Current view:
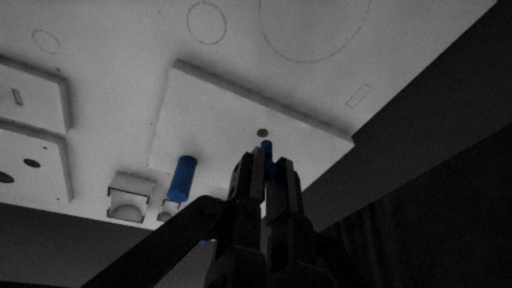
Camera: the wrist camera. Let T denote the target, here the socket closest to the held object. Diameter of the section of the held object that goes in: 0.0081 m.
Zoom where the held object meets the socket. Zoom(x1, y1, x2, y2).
zoom(230, 100, 330, 200)
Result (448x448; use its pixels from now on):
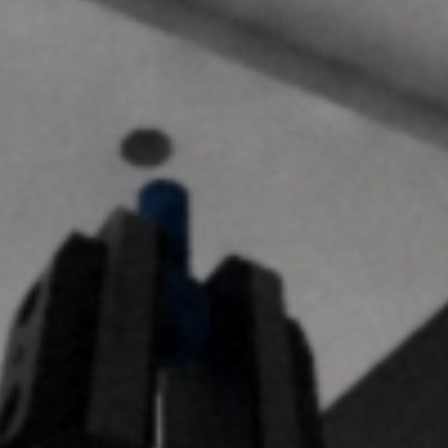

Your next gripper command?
Tilt the held object's back end 3° to the right, pivoting on its leading end. Shift the held object 2.3 mm to the left and 6.2 mm away from the viewer. Then guide it straight in.

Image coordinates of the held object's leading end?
[163, 195]

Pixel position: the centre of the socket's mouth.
[146, 149]

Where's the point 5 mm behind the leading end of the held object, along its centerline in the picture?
[163, 218]

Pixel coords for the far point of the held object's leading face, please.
[164, 214]

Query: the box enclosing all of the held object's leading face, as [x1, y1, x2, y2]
[137, 177, 189, 214]

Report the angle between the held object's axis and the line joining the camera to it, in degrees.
44°

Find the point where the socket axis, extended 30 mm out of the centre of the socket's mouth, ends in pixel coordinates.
[152, 280]

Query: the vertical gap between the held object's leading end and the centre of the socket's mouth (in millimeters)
18.1 mm

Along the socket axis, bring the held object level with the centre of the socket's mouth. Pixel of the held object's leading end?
[158, 121]

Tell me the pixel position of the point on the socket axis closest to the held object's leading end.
[150, 224]
